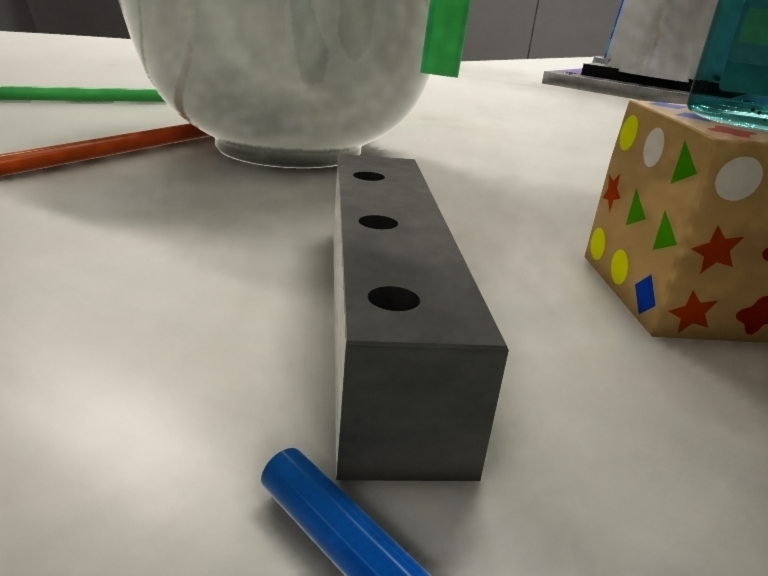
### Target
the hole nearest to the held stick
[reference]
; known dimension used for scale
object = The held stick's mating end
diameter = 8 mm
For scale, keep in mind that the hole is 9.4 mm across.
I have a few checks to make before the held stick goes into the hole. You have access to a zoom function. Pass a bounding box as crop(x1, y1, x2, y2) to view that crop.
crop(250, 0, 620, 370)
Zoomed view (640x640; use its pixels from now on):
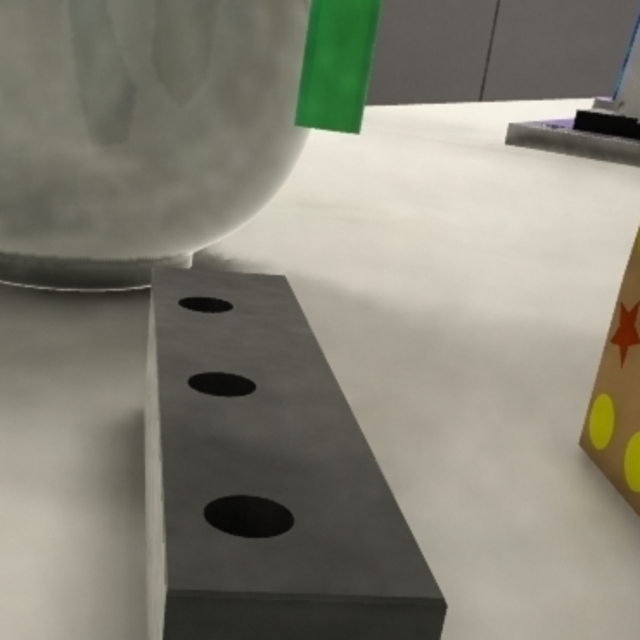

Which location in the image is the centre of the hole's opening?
[222, 384]

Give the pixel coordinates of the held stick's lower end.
[326, 129]

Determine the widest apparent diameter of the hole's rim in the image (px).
70

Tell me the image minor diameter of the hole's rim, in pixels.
24

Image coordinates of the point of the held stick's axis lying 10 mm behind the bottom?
[340, 40]

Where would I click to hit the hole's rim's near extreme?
[219, 396]

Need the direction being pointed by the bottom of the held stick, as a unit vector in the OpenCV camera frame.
[-0.13, 0.92, 0.37]

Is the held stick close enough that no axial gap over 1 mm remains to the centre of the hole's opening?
no

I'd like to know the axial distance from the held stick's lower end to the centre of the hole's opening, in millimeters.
34

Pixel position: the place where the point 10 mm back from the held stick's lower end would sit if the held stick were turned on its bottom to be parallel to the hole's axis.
[338, 39]

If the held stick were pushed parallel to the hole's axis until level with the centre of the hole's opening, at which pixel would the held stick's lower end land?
[294, 392]

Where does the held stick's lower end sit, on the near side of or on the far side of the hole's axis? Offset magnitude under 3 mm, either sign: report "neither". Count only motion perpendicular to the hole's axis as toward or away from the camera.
neither

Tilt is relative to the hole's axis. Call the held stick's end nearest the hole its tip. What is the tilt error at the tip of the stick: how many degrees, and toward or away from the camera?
5° toward the camera

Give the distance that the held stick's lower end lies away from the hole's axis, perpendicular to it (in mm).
10
